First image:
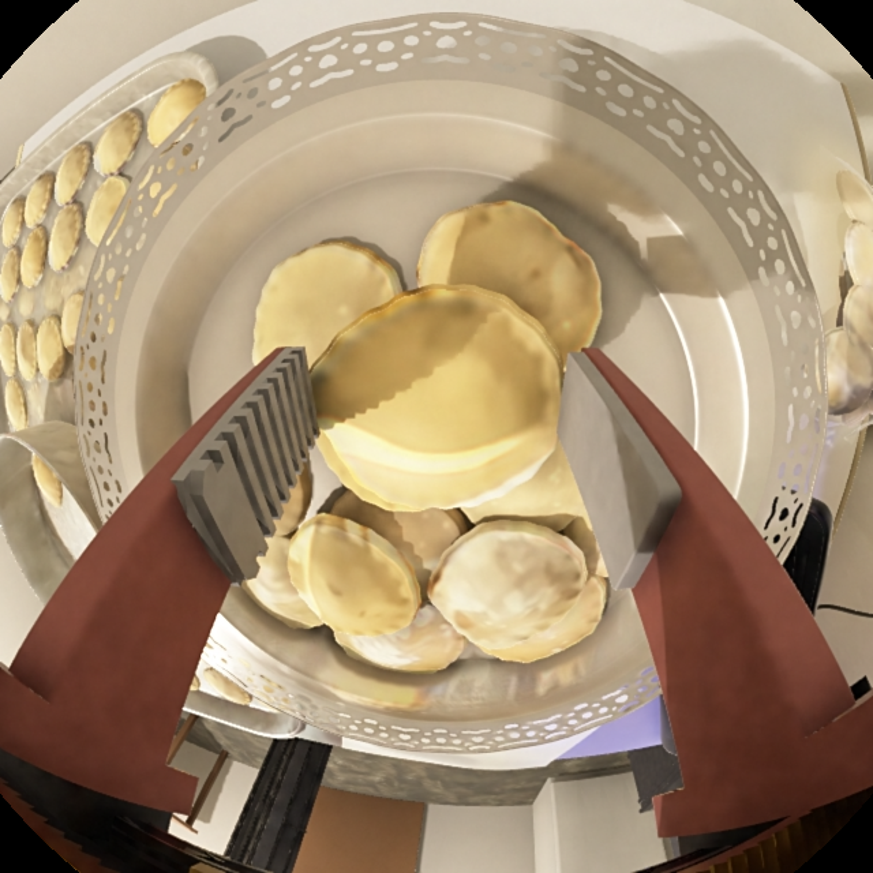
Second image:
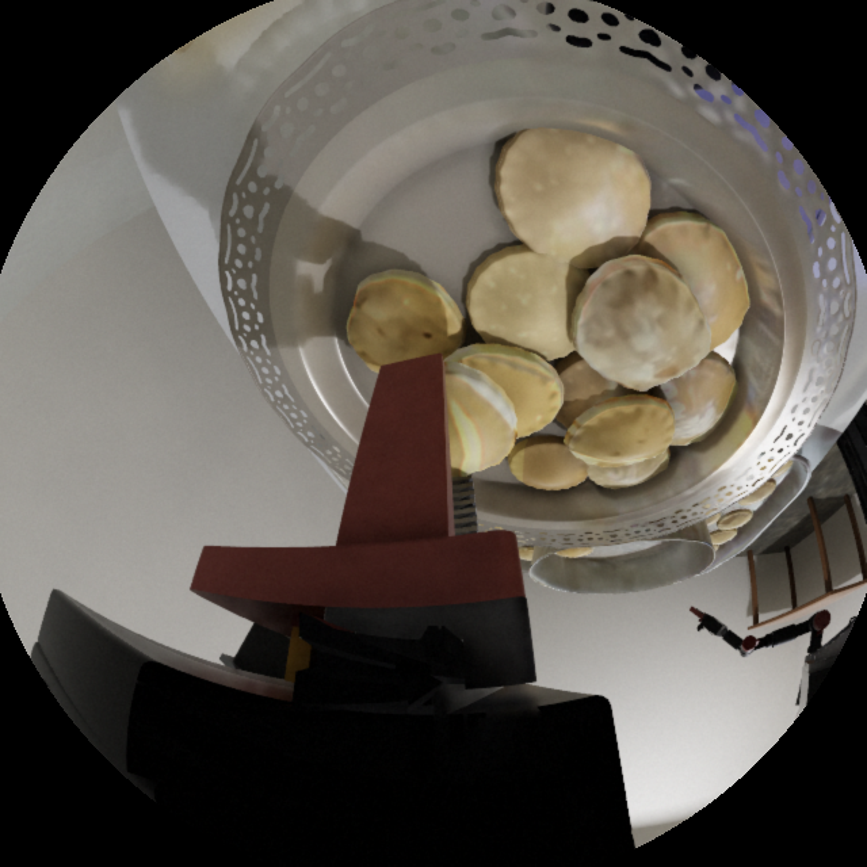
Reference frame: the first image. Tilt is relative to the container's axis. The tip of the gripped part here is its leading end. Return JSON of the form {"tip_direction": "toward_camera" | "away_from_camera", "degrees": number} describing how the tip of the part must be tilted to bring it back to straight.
{"tip_direction": "away_from_camera", "degrees": 4}
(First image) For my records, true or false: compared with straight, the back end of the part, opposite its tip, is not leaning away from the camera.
False
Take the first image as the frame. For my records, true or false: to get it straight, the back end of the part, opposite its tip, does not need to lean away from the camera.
True
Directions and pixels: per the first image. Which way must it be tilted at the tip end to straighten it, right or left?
right
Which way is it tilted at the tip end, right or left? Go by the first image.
left
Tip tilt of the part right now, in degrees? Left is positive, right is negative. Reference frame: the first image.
+5°
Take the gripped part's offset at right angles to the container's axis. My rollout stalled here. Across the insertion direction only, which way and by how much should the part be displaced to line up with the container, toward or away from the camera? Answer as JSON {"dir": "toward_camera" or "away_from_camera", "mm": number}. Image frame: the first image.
{"dir": "away_from_camera", "mm": 23.0}
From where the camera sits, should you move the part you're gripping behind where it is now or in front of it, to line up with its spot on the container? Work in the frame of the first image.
Behind
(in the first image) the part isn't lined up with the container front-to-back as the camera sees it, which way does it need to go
back, away from the camera
